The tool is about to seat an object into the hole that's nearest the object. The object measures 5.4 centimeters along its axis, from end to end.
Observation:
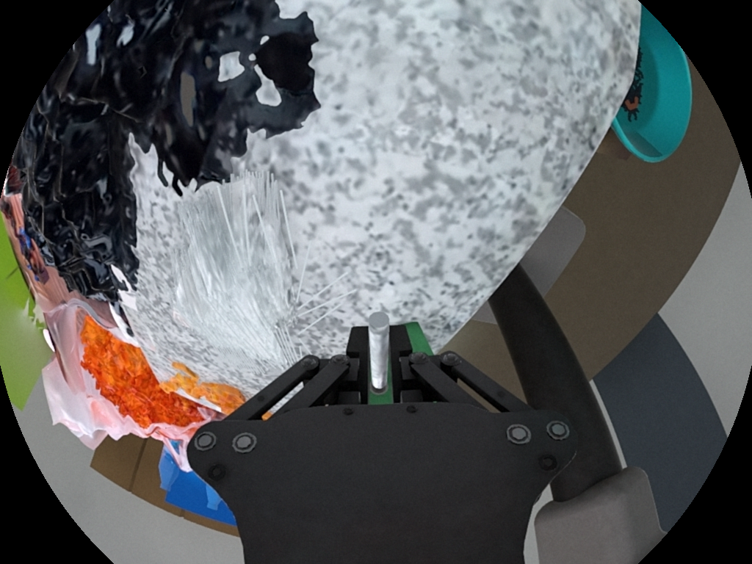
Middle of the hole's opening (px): (378, 386)
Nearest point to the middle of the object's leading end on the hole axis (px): (378, 378)
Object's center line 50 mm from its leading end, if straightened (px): (378, 319)
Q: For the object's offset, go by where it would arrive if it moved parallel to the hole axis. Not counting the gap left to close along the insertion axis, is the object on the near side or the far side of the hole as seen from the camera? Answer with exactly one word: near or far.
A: near
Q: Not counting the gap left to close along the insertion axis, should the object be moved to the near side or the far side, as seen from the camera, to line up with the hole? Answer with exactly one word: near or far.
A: far
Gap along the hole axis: 9 mm
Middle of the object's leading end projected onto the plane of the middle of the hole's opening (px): (379, 389)
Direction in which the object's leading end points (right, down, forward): [0.01, 0.73, 0.68]
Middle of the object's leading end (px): (379, 381)
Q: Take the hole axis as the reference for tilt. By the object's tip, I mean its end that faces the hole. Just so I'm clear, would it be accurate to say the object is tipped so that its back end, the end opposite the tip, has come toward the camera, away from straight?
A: Yes
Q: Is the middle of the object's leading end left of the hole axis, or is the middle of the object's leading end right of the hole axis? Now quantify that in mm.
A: 0 mm
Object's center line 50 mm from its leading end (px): (378, 326)
